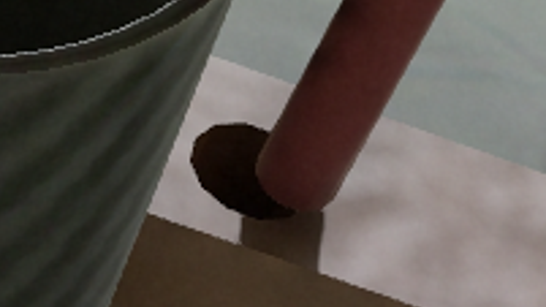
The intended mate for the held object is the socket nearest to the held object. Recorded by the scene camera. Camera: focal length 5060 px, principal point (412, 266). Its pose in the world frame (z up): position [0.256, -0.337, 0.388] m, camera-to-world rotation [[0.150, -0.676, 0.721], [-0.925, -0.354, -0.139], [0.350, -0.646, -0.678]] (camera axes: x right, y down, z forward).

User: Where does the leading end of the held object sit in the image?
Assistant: (292, 184)
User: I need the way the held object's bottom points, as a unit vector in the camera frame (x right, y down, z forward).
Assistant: [-0.37, 0.63, 0.68]
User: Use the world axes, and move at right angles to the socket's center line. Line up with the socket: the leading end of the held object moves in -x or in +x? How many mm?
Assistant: 1.1 mm +x
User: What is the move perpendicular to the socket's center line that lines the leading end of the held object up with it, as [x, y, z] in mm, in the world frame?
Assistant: [1.1, 4.1, 0.0]
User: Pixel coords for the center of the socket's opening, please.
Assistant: (251, 170)
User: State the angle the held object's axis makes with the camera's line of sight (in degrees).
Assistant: 47
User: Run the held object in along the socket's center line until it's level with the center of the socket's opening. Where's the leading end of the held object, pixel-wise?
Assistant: (288, 192)
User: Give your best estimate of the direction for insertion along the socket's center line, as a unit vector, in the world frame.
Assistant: [0.00, 0.00, -1.00]
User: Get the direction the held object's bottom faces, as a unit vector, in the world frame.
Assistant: [0.01, 0.02, -1.00]
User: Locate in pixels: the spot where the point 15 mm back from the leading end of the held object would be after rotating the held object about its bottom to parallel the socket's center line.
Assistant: (342, 85)
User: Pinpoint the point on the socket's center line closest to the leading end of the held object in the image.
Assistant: (255, 162)
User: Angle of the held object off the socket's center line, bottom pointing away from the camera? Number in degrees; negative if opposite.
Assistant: 0
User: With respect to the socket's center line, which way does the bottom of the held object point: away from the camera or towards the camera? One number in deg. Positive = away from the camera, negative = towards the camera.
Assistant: 0
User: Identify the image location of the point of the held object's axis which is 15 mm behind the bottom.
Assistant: (345, 87)
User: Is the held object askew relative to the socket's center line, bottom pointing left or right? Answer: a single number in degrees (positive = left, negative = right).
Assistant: 1
